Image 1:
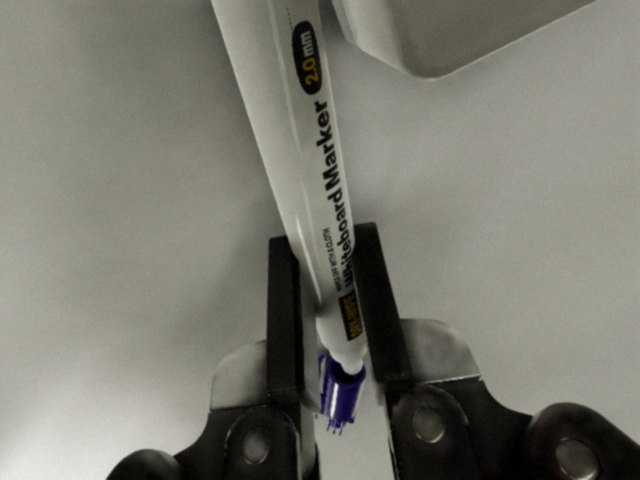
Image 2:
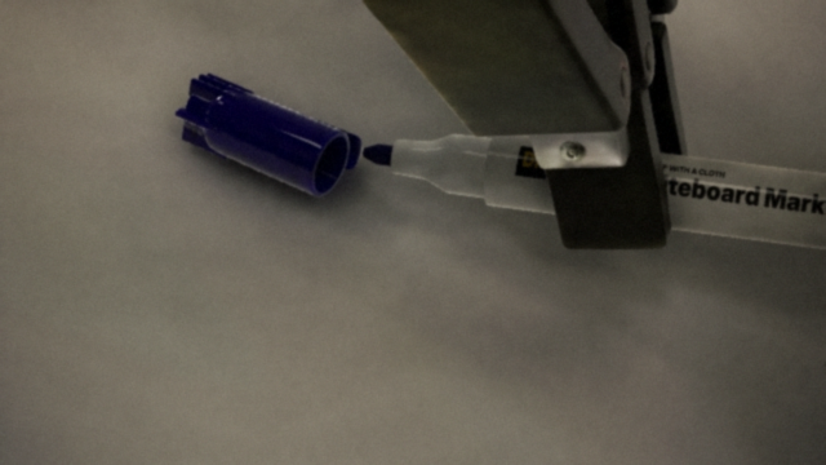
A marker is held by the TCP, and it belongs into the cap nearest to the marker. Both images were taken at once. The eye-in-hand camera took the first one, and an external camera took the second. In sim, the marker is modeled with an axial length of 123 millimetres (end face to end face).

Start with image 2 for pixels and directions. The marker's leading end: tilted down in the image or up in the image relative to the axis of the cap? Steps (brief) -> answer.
Leading end at [362, 152]
50 mm back along its center line: [594, 181]
If it were straight, that would be at [572, 240]
The difference has a component of 63.8 px up in the image
At about 4.95 px/mm, that's 63.8 / 4.95 = 12.9 mm
Its rear end leans asin(12.9 / 50) = 15° that way, so its leading end points down in the image
So: down
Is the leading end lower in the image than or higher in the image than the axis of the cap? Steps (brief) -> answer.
Leading end at [362, 152], cap at [331, 164]
Gap along the axis ≈ 8.4 mm
Pushed straight in, it lands at [329, 138]
Its miss has a component of 23.5 px up in the image
Scale that way ≈ 4.62 px/mm
Offset = 23.5 / 4.62 = 5.1 mm
So: higher
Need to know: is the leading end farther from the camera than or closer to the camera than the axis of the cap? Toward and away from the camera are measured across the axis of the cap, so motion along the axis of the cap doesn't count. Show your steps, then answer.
Image 2: leading end at [362, 152], cap at [331, 164]
Image 1: leading end at [354, 374], cap at [347, 369]
Let g be the gap along the axis, d the offset away from image 2's camera, and s the offset downward in image 2
s ≈ -5.1 mm
In image 2 it looks 5.0 mm out along the axis: 0.91 g + 0.42 d = 5.0
In image 1 it looks 3.1 mm across the axis (right is positive): -0.89 d + 0.46 s = 3.1
Solving: g = 8.3 mm, d = -6.1 mm
So: closer
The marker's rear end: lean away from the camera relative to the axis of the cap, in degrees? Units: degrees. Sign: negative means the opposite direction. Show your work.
If it were straight, the marker would be seen about 66° from end-on
It's seen about 73° from end-on
Its rear end leans 73 - 66 = 7° farther from the camera, so its leading end points closer to the camera
So: 7
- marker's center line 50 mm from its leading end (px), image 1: [333, 286]
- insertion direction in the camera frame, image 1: [-0.07, 0.82, 0.57]
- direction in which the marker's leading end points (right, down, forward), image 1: [0.18, 0.73, 0.65]
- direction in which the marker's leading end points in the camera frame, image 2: [-0.96, -0.13, 0.25]
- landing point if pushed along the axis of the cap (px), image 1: [351, 387]
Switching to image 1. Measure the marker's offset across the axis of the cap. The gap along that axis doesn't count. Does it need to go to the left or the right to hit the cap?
left
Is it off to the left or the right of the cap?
right
